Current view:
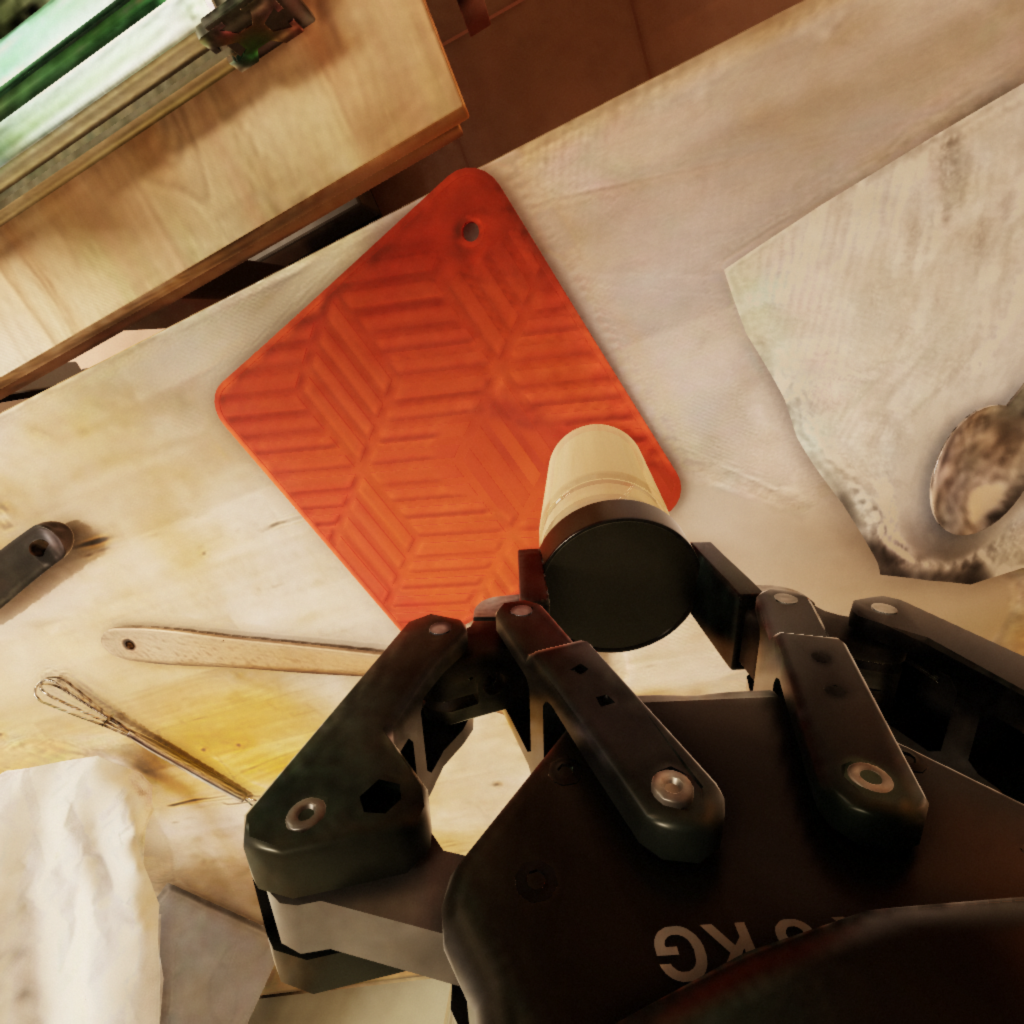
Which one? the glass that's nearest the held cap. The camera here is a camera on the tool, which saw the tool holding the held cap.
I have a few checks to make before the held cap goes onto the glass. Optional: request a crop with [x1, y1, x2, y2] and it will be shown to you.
[490, 470, 730, 710]
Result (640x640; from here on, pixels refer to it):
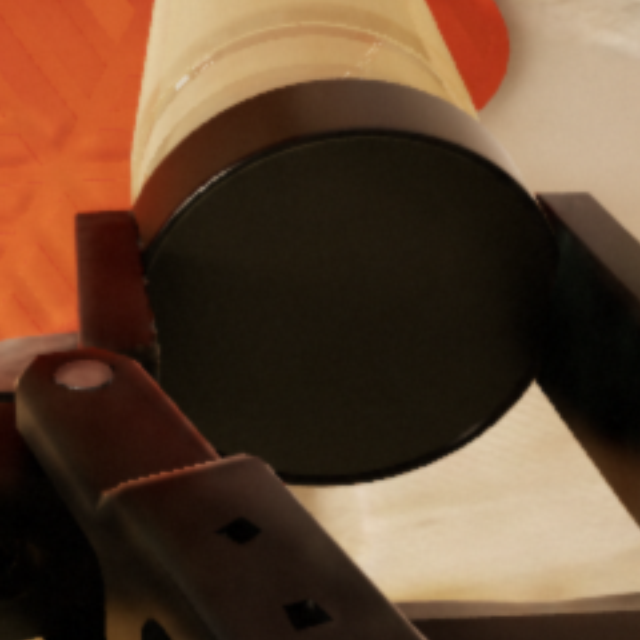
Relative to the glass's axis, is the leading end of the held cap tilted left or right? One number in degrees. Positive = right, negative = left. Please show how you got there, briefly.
Leading end at (324, 262)
10 mm back along its center line: (341, 311)
If it were straight, that would be at (330, 303)
The difference has a component of 9.7 px right
At about 8.99 px/mm, that's 9.7 / 8.99 = 1.1 mm
Its rear end leans asin(1.1 / 10) = 6° that way, so its leading end points left
So: -6
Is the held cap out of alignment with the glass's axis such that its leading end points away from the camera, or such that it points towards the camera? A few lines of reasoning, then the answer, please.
If it were straight, the held cap would be seen about 28° from end-on
It's seen about 36° from end-on
Its rear end leans 36 - 28 = 8° away from the camera, so its leading end points towards the camera
So: Towards
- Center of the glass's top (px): (313, 232)
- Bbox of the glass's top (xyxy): [133, 63, 498, 385]
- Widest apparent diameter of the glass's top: 365 px
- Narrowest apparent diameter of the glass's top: 319 px
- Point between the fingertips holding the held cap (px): (322, 270)
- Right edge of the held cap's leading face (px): (532, 223)
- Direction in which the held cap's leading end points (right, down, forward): [-0.02, -0.46, 0.89]
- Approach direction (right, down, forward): [0.11, -0.36, 0.93]
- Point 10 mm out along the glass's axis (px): (318, 269)
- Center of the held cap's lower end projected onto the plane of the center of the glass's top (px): (320, 234)
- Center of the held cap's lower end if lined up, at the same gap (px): (317, 260)
